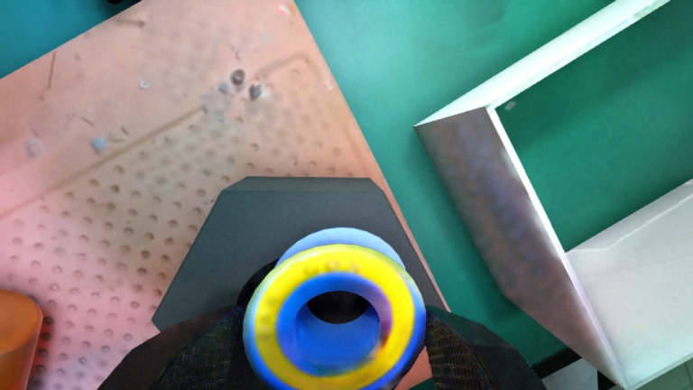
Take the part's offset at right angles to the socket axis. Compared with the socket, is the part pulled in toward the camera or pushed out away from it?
Pulled in
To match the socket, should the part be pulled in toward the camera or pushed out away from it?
Pushed out
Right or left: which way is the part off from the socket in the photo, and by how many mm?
Right, 11 mm
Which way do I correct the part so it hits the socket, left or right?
left
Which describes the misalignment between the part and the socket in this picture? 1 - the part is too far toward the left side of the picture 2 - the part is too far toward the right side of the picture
2
